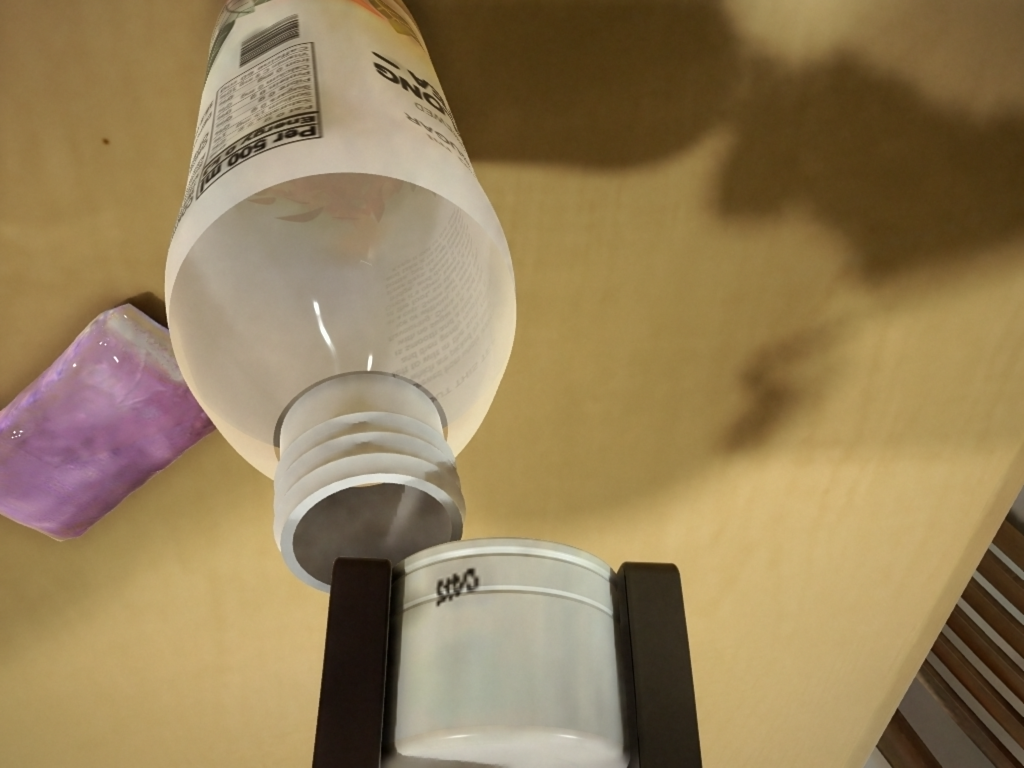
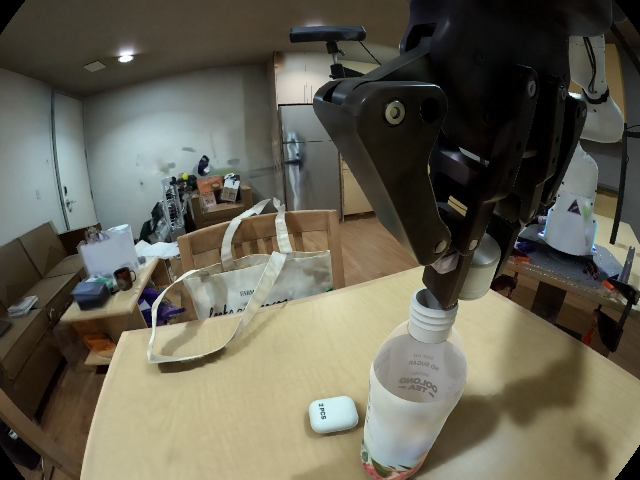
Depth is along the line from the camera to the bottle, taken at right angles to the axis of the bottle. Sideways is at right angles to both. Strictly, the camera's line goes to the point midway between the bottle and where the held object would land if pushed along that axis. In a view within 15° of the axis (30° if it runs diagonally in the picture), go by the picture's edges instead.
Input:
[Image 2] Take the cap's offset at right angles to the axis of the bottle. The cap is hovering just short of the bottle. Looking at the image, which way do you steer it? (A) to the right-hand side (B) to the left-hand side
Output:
B

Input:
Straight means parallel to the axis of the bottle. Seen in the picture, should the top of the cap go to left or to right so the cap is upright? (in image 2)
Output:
left

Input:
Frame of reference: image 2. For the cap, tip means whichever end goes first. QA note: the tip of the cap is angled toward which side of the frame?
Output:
Left

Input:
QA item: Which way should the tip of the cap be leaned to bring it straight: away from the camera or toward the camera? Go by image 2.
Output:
The tip should be leaned 17° toward the camera.

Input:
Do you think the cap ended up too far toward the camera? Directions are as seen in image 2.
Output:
No

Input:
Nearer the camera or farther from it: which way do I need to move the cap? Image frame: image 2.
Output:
Nearer the camera.
